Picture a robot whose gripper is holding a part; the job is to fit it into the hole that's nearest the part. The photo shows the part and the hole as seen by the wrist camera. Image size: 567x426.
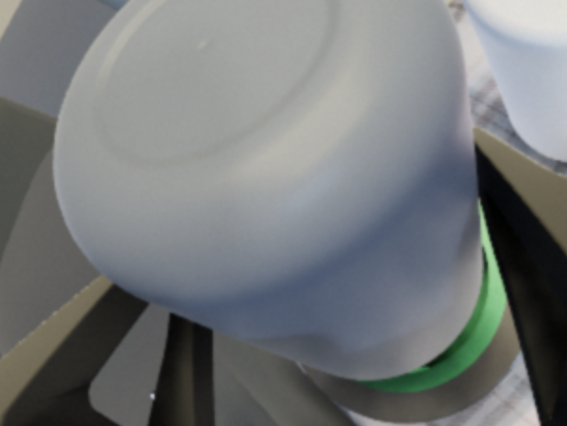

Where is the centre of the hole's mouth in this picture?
(396, 279)
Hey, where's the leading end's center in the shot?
(369, 266)
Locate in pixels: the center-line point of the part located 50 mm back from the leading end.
(320, 202)
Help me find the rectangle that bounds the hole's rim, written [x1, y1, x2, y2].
[316, 188, 488, 373]
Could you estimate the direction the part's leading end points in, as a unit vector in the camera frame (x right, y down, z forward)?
[0.25, 0.37, 0.90]
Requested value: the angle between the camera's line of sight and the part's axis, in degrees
21.5 deg
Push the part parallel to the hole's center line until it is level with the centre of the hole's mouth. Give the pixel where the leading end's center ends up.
(411, 278)
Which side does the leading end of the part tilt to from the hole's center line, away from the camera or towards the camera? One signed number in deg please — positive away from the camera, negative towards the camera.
9.0
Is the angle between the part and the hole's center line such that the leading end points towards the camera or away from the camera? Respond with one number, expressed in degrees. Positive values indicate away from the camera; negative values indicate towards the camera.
9.0
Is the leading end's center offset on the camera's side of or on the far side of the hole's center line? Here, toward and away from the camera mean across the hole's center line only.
Camera's side
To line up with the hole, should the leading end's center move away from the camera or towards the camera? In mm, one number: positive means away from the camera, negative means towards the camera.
6.3
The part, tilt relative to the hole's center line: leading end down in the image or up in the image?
Down
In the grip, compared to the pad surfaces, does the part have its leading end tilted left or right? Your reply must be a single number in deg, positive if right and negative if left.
1.0
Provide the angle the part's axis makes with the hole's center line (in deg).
15.7 deg
